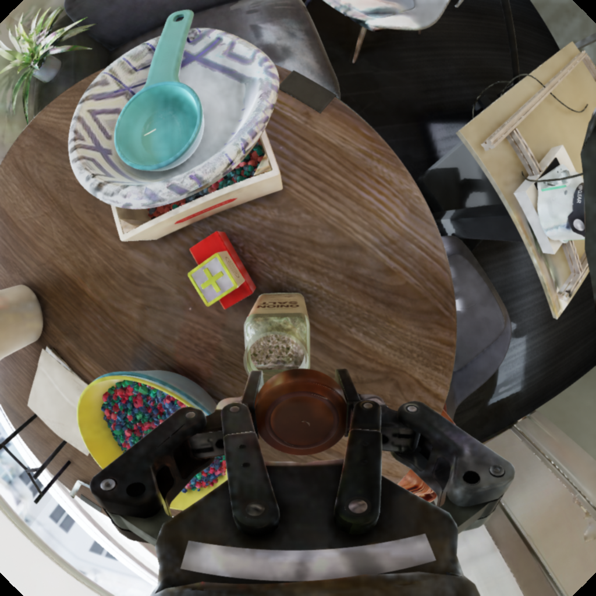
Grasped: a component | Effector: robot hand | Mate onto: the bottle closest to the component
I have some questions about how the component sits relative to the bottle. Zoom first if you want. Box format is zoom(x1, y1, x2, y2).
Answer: zoom(180, 310, 390, 520)
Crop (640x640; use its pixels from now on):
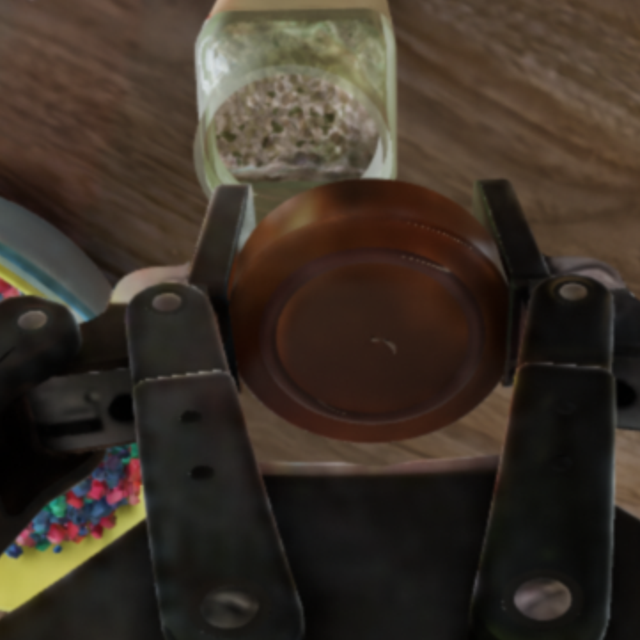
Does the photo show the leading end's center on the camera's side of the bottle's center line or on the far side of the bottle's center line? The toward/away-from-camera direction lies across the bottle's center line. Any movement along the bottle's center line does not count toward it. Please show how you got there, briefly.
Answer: Leading end at [370, 298], bottle at [292, 158]
Gap along the axis ≈ 31.7 mm
Pushed straight on, it lands at [364, 207]
Its miss has a component of 47.4 px away from the camera
Scale that way ≈ 4.56 px/mm
Offset = 47.4 / 4.56 = 10.4 mm
Answer: far side
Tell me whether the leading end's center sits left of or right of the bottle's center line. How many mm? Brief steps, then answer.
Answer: Leading end at [370, 298], bottle at [292, 158]
Gap along the axis ≈ 31.7 mm
Pushed straight on, it lands at [364, 207]
Its miss has a component of 73.2 px right
Scale that way ≈ 5.15 px/mm
Offset = 73.2 / 5.15 = 14.2 mm
Answer: right, 14.2 mm
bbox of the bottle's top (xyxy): [194, 65, 393, 244]
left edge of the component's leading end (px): [231, 294]
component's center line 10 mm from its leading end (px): [372, 334]
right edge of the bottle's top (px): [393, 161]
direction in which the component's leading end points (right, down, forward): [-0.02, -0.20, 0.98]
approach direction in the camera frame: [-0.02, -0.21, 0.98]
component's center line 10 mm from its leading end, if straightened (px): [372, 335]
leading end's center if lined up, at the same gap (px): [282, 243]
